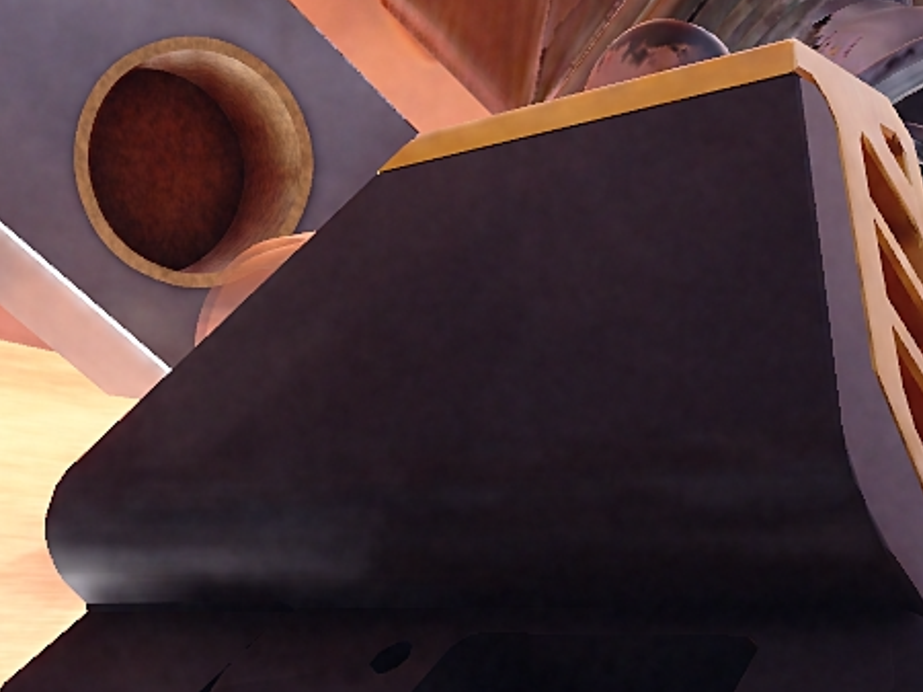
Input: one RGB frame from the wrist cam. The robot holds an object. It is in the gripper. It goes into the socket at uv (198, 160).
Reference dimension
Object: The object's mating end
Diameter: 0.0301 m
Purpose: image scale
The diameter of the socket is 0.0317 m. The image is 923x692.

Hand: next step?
Tilt the object's rear end 9° closer to the camera, pivoting on its leading end. Move the object 25.6 mm up in the image. Then slide it straight in.
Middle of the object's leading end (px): (290, 346)
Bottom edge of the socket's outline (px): (206, 273)
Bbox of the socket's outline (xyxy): [88, 49, 301, 273]
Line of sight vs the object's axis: 34°
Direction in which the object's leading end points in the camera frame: [-0.68, 0.06, 0.73]
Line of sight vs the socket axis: 22°
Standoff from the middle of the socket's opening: 26.2 mm
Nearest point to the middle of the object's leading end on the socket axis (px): (276, 144)
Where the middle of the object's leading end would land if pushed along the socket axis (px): (210, 343)
